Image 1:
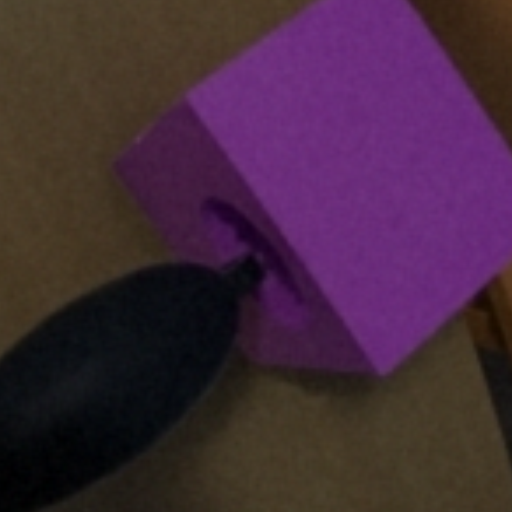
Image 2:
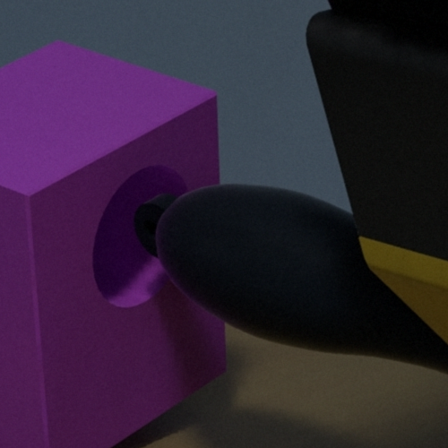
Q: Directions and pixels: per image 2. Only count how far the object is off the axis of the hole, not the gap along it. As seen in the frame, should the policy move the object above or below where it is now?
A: Below
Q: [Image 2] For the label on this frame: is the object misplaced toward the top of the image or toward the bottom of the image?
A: Top
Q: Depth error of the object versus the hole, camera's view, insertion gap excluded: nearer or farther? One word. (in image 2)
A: nearer
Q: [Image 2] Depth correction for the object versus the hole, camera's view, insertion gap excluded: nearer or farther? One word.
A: farther
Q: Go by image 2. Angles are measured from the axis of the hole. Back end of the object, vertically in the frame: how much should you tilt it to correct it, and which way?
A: 2°, down
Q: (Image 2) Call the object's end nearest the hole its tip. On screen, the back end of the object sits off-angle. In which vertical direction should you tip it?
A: Down
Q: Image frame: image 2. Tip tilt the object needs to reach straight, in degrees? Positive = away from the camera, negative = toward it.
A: -2°
